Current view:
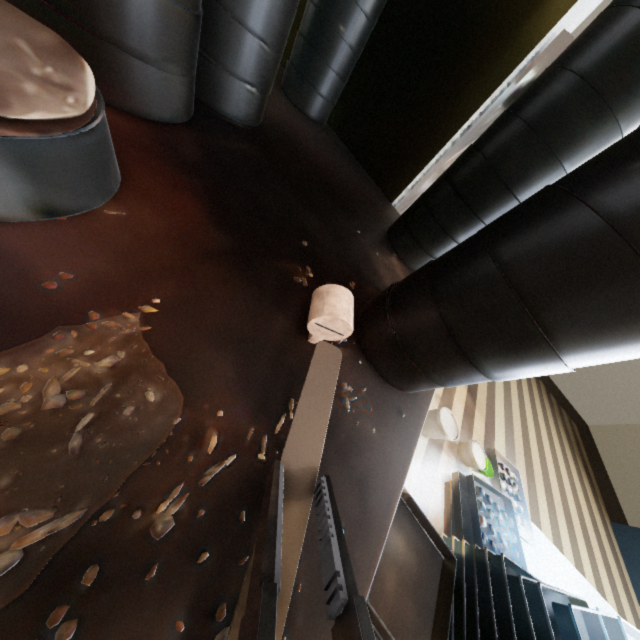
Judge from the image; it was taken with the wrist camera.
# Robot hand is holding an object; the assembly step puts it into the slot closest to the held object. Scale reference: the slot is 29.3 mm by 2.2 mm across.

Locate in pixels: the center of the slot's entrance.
(329, 329)
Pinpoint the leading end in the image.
(331, 344)
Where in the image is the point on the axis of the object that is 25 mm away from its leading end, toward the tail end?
(324, 368)
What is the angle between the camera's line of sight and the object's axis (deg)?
63
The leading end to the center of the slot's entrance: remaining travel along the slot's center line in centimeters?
1.5 cm
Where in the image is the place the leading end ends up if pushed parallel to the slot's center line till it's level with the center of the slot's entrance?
(332, 331)
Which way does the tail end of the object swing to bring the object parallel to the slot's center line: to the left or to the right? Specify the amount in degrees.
9° right
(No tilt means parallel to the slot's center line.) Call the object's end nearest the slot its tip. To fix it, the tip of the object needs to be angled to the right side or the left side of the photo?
It needs to be angled to the left side.
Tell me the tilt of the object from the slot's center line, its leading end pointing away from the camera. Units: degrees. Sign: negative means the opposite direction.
0
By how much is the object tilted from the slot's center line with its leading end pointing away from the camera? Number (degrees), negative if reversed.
0
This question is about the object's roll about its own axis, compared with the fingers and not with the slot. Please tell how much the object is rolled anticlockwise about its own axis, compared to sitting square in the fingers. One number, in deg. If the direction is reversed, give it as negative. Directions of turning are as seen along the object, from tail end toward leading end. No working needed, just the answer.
-2
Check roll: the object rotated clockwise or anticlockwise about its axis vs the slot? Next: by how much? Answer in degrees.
5° anticlockwise
